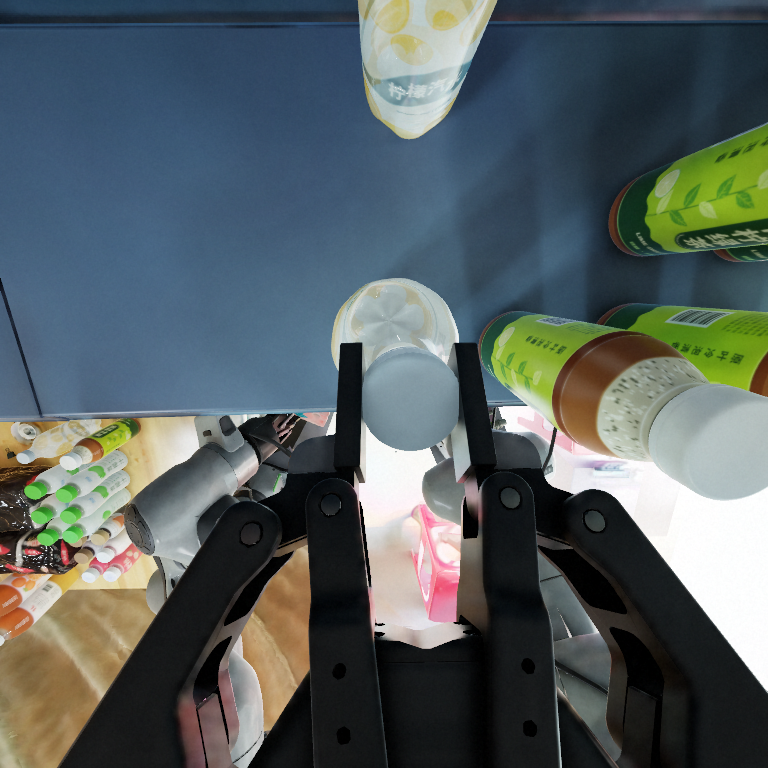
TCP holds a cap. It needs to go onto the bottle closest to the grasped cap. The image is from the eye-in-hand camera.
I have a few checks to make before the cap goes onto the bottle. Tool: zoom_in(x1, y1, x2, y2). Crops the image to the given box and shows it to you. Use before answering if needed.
zoom_in(320, 290, 470, 440)
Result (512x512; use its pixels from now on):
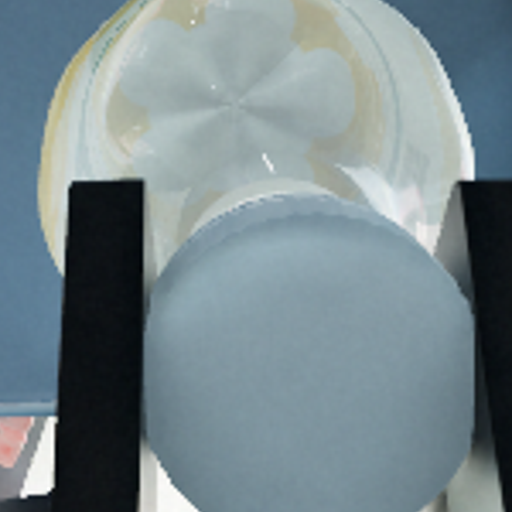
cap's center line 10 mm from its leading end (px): x=308, y=376
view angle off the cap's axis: 14 deg
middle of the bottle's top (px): x=286, y=307
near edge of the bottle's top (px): x=258, y=185
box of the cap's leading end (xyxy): [140, 192, 455, 498]
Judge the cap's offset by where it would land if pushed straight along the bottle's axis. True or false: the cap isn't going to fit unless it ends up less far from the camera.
True
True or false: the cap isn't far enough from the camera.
False
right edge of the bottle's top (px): x=411, y=279
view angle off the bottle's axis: 17 deg
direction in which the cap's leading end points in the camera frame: [-0.02, -0.21, 0.98]
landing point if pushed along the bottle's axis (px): x=294, y=335
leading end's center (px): x=298, y=349
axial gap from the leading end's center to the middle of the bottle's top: 4.6 mm
